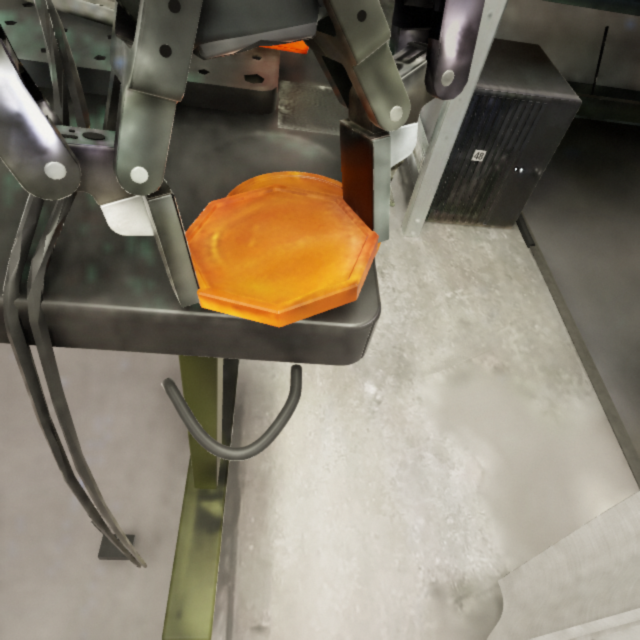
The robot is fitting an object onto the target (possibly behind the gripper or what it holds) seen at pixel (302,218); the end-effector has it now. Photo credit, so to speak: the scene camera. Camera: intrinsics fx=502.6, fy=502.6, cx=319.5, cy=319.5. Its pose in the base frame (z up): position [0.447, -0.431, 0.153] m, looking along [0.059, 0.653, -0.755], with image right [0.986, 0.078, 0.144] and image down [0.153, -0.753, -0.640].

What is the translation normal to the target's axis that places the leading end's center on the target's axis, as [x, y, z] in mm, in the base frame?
[6.3, 34.5, 0.0]
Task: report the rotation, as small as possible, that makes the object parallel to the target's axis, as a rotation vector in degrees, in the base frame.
[1, 9, 0]
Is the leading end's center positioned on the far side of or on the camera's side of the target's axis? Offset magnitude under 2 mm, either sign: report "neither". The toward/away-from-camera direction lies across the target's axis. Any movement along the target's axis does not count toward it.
Camera's side
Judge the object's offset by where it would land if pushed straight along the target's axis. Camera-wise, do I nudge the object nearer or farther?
farther
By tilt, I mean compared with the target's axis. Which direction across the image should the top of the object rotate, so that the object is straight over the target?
Right
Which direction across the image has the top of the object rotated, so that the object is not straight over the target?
Left
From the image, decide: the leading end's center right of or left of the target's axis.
Left
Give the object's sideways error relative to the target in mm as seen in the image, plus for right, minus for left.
-7.3 mm
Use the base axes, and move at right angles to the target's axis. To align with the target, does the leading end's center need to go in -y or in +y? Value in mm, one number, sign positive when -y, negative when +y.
-34.5
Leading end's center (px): [278, 255]
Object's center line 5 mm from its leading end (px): [277, 243]
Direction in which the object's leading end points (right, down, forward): [0.01, 0.66, 0.75]
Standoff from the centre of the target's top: 9.7 mm
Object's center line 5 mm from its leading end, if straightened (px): [279, 244]
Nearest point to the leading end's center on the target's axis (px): [305, 199]
